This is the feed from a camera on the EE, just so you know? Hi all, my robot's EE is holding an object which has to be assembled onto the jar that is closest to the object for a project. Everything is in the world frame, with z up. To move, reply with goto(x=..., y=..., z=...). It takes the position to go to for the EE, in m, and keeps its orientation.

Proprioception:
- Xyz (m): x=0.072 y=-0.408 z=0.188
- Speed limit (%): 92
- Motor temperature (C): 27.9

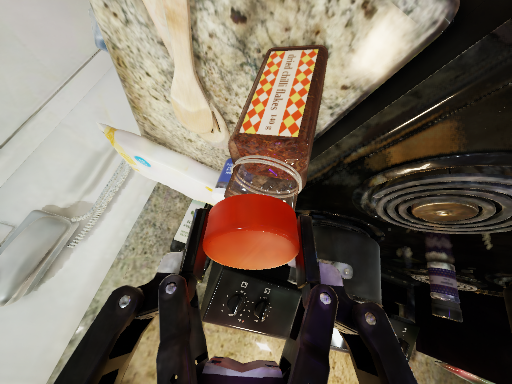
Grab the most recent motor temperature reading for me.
27.9 C
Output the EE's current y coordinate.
-0.408 m
